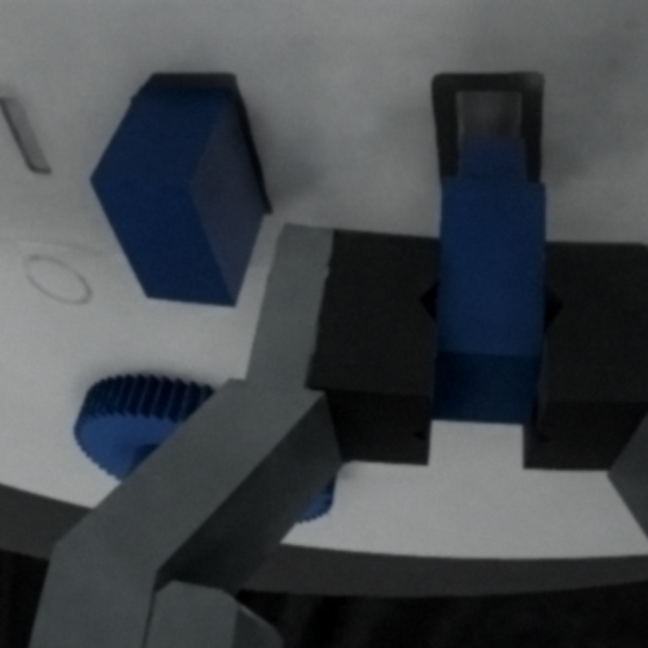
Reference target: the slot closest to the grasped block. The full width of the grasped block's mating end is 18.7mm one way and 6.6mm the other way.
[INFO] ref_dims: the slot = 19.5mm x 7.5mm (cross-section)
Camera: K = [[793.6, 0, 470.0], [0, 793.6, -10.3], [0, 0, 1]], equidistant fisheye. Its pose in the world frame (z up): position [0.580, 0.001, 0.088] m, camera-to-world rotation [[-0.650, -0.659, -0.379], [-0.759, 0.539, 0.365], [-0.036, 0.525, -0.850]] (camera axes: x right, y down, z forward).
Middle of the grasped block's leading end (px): [486, 204]
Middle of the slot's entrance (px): [489, 153]
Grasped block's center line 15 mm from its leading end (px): [485, 298]
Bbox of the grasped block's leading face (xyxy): [451, 133, 524, 267]
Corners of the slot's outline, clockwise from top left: [454, 90], [521, 90], [519, 208], [460, 208]
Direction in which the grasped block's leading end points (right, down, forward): [0.02, -0.38, 0.92]
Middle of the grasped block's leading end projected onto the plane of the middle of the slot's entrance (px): [487, 152]
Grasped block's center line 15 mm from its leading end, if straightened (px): [482, 314]
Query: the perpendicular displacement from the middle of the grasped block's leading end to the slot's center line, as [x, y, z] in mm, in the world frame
[-0.3, 0.0, 0.0]
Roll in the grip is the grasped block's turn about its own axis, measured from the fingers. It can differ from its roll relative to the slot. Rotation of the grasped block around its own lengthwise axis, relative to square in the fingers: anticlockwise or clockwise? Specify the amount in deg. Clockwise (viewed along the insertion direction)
0°
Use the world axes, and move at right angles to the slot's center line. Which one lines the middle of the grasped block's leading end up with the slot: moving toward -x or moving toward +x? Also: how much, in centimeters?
0.03 cm -x
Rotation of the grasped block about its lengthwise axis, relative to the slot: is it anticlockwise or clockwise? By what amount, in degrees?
5° clockwise
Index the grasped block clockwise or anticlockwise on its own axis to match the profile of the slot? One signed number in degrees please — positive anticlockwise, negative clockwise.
5
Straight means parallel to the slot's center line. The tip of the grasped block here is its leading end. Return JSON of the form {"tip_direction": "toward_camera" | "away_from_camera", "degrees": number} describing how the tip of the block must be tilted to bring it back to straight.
{"tip_direction": "toward_camera", "degrees": 9}
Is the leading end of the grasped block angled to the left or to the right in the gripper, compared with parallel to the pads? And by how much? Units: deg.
0°
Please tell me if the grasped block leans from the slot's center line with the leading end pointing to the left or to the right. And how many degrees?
1° left
